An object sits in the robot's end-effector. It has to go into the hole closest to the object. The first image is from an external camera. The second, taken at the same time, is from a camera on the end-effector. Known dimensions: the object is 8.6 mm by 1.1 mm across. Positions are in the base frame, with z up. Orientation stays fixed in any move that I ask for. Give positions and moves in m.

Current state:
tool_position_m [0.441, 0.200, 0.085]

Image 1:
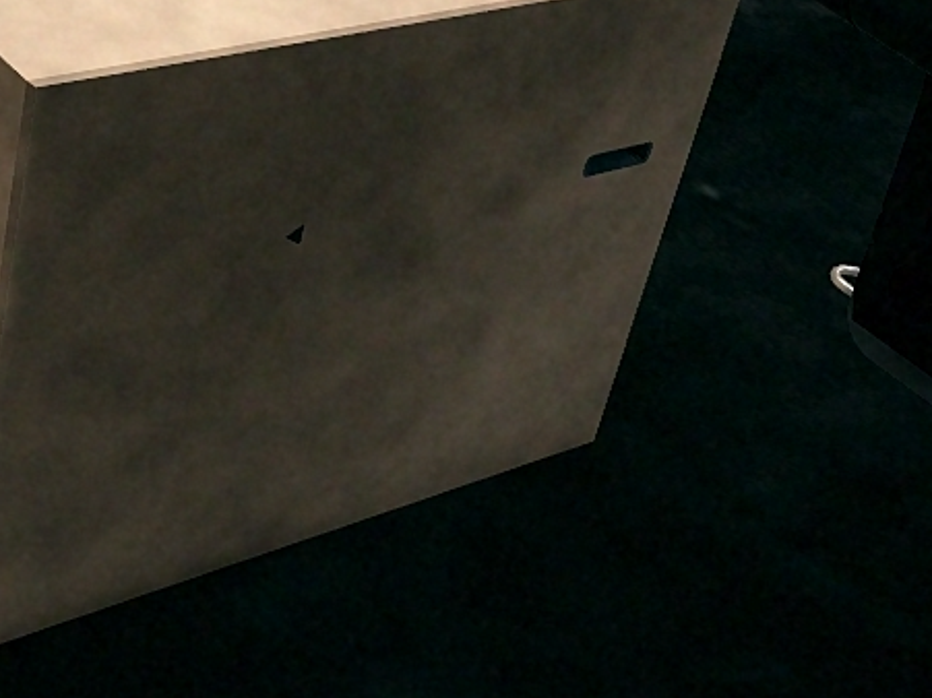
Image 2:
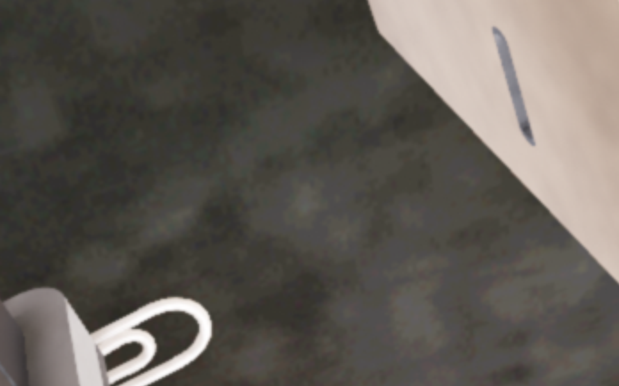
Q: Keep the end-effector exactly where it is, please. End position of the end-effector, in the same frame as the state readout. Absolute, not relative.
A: [0.441, 0.200, 0.085]
